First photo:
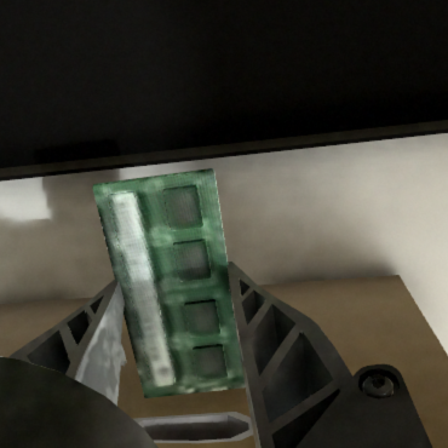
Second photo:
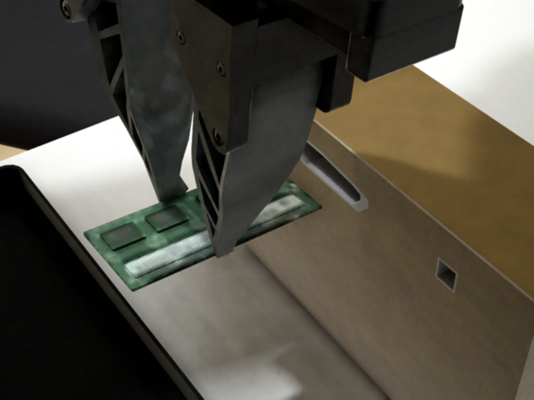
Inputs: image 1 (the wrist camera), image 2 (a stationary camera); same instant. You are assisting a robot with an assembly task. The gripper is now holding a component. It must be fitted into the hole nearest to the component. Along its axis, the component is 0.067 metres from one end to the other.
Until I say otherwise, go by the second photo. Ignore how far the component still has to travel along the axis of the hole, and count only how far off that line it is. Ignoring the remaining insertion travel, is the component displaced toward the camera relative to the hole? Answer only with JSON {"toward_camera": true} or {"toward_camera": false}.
{"toward_camera": false}
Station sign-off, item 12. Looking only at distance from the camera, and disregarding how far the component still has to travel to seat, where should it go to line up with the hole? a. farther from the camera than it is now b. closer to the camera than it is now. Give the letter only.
b
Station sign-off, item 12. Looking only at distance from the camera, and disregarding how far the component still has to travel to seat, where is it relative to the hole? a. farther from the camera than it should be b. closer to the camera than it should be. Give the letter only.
a
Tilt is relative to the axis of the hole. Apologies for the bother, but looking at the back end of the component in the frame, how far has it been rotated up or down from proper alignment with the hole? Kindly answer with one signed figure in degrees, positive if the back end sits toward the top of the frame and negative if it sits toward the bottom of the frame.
+1.7°
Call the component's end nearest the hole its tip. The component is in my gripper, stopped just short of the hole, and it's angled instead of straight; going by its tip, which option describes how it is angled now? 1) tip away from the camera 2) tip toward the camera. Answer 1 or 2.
1
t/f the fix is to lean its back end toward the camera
false
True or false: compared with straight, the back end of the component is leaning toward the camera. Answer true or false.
true
